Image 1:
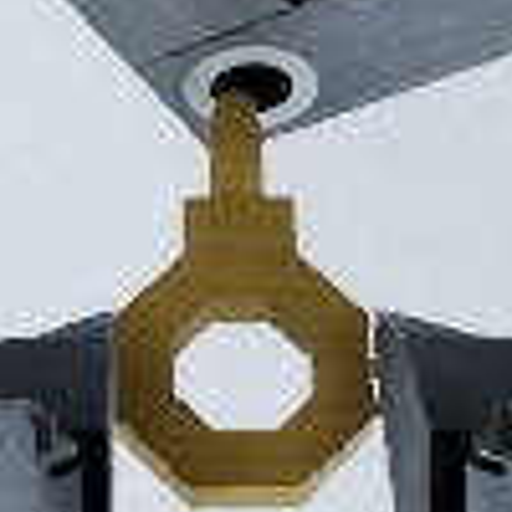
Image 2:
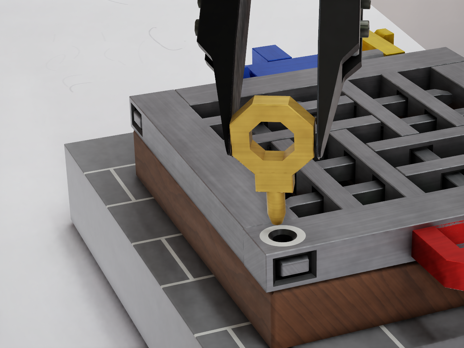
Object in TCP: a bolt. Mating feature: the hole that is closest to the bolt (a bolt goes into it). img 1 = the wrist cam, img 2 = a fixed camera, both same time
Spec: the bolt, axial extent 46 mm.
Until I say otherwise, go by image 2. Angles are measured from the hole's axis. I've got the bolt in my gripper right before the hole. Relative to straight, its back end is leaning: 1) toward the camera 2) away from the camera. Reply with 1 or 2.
1
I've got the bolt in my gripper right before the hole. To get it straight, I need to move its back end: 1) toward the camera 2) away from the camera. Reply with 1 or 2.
2
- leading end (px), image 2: (277, 222)
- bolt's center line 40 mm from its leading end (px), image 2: (271, 115)
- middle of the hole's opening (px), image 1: (251, 88)
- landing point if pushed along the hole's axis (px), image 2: (277, 231)
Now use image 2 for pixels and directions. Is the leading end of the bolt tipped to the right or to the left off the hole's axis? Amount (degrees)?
right, 2°
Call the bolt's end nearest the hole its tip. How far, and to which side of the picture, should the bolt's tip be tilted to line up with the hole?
2° to the left
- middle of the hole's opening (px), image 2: (282, 235)
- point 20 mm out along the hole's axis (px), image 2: (282, 179)
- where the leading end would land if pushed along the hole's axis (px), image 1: (232, 73)
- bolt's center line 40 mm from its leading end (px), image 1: (244, 446)
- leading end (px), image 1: (234, 97)
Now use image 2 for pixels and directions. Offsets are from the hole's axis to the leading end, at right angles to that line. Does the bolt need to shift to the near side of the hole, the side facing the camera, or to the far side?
near
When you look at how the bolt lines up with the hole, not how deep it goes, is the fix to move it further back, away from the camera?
No
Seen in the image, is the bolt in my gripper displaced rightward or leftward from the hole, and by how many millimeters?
Leftward, 1.8 mm
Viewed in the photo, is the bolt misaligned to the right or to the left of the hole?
Left
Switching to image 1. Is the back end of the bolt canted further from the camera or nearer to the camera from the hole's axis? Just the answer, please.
further
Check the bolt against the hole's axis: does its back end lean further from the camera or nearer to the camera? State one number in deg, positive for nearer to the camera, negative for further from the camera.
-8
